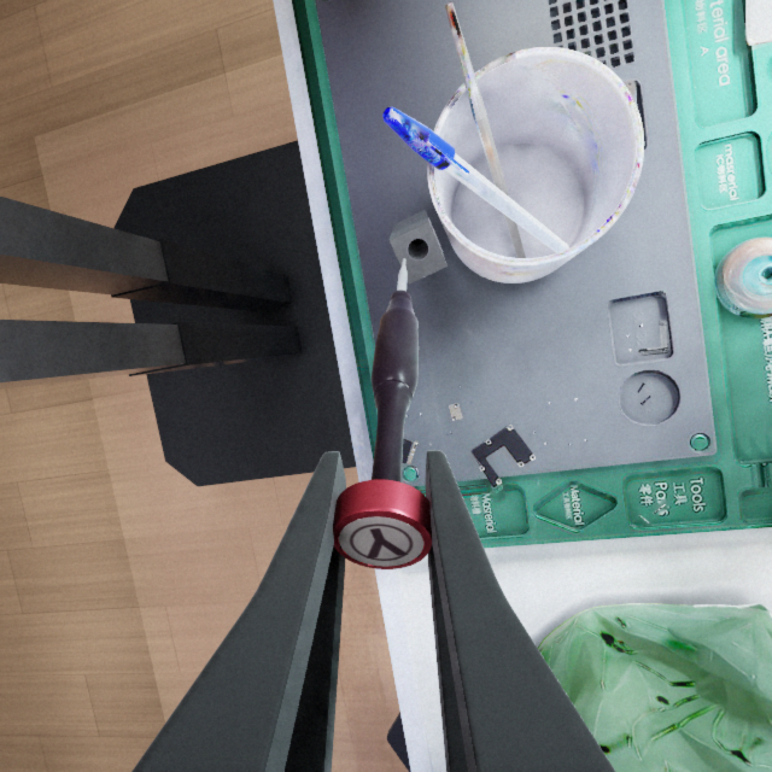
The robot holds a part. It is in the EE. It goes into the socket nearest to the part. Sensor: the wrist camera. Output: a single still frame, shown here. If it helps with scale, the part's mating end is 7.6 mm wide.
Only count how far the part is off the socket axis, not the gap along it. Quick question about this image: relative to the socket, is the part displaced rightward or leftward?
It's displaced leftward.

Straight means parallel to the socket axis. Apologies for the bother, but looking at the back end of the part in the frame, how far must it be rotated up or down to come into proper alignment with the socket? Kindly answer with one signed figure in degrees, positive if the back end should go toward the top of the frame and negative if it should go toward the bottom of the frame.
+13°

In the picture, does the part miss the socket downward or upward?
It misses downward in the picture.

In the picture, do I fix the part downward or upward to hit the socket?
Fix it upward in the picture.

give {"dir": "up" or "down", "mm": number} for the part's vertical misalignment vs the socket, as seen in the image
{"dir": "down", "mm": 2.6}
